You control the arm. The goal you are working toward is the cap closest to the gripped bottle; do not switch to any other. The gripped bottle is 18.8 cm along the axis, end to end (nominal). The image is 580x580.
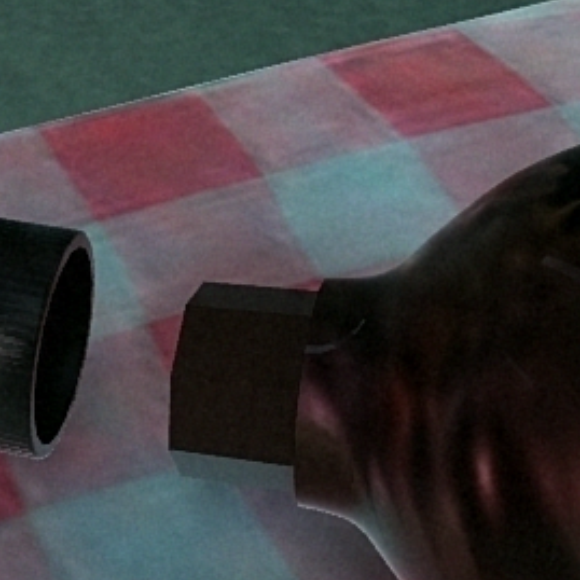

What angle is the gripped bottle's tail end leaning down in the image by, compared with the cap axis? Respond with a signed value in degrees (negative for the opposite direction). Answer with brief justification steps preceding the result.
Leading end at (191, 378)
30 mm back along its center line: (461, 408)
If it were straight, that would be at (457, 427)
The difference has a component of 20.1 px up in the image
At about 8.98 px/mm, that's 20.1 / 8.98 = 2.2 mm
Its tail end leans asin(2.2 / 30) = 4° that way, so its leading end points down in the image
So: -4
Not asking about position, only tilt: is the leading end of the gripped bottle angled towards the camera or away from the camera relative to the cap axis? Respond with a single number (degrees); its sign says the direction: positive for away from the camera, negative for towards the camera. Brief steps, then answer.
If it were straight, the gripped bottle would be seen about 83° from end-on
It's seen about 78° from end-on
Its tail end leans 83 - 78 = 5° towards the camera, so its leading end points away from the camera
So: 5
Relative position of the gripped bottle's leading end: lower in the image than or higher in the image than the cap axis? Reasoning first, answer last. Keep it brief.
Leading end at (191, 378), cap at (64, 346)
Gap along the axis ≈ 15.8 mm
Pushed straight in, it lands at (64, 355)
Its miss has a component of 8.8 px down in the image
Scale that way ≈ 8.12 px/mm
Offset = 8.8 / 8.12 = 1.1 mm
So: Lower
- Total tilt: 7°
